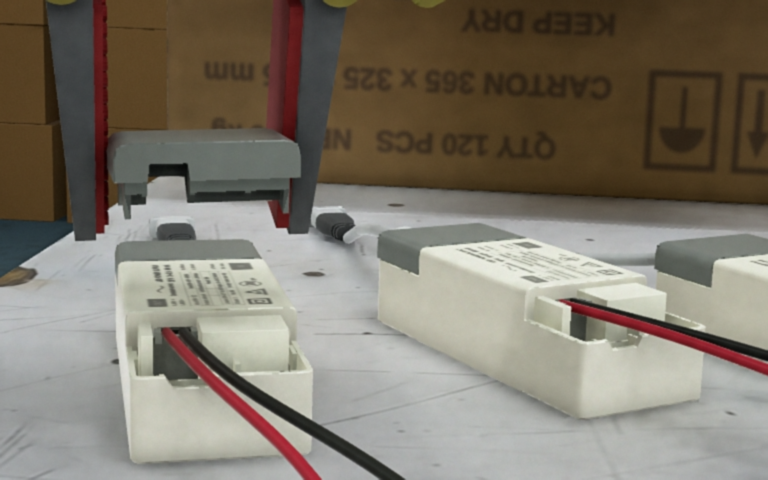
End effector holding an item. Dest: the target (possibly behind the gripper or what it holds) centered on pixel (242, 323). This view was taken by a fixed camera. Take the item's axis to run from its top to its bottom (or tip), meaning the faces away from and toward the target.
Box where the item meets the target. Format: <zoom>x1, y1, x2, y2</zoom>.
<zoom>60, 120, 330, 390</zoom>
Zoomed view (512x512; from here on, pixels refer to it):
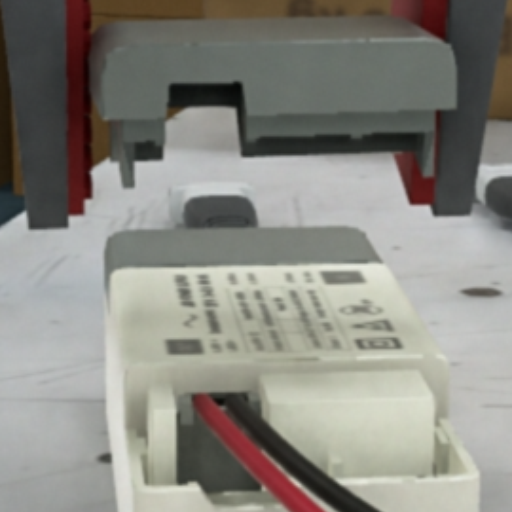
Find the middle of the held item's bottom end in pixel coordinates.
(268, 172)
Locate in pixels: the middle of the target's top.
(346, 385)
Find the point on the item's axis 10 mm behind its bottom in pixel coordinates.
(267, 88)
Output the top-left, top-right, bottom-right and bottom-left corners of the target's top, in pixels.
(258, 374), (419, 369), (437, 396), (269, 402)
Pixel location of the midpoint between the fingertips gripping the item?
(244, 163)
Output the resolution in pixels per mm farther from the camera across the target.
2.2
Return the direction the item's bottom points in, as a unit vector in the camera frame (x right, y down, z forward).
[-0.01, 0.98, 0.19]
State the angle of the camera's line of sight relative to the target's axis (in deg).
74.8
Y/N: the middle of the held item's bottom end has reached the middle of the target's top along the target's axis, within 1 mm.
no
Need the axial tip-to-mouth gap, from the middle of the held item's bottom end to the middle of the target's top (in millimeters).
26.3
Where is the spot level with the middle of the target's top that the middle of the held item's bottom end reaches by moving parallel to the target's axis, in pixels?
(268, 387)
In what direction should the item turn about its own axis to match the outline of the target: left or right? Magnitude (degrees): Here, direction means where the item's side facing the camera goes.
1.2° left
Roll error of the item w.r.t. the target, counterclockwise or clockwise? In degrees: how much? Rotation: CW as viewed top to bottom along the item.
1.2° counterclockwise
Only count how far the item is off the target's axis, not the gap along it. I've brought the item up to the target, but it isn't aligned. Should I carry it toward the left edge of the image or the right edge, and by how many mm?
The right edge, 9.4 mm
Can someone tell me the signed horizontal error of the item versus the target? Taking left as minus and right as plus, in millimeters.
-9.4 mm
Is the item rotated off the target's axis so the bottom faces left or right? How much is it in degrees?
1.2° right
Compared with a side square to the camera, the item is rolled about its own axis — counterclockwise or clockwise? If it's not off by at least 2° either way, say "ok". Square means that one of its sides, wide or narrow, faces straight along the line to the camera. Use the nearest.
counterclockwise
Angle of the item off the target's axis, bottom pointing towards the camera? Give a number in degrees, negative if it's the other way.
0.8
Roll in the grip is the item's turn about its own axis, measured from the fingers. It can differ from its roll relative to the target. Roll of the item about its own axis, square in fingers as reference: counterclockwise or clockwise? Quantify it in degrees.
0.5° counterclockwise
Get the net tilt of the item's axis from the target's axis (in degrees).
1.5
